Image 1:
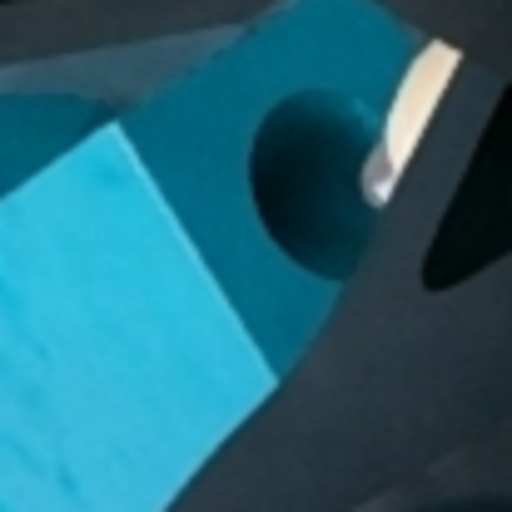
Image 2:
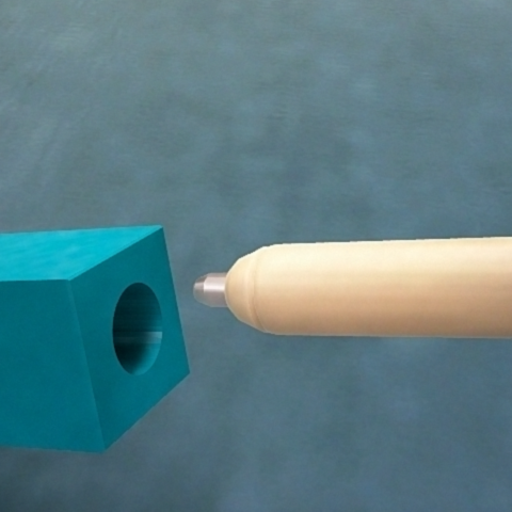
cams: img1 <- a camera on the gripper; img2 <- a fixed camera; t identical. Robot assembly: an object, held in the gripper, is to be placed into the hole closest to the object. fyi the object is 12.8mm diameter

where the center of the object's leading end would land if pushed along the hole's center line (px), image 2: [126, 291]

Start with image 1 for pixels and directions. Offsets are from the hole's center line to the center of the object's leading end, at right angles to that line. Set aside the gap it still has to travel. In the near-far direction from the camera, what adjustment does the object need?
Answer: Move it farther from the camera.
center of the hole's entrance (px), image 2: [138, 328]

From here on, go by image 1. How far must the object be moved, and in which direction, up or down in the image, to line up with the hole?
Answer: 1.8 mm up
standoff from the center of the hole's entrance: 12.4 mm
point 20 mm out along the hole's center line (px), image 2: [253, 328]
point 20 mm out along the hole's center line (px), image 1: [492, 87]
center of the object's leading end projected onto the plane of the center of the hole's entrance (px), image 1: [283, 243]
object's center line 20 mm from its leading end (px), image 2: [322, 289]
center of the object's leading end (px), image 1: [379, 186]
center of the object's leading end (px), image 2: [197, 290]
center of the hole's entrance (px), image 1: [334, 182]
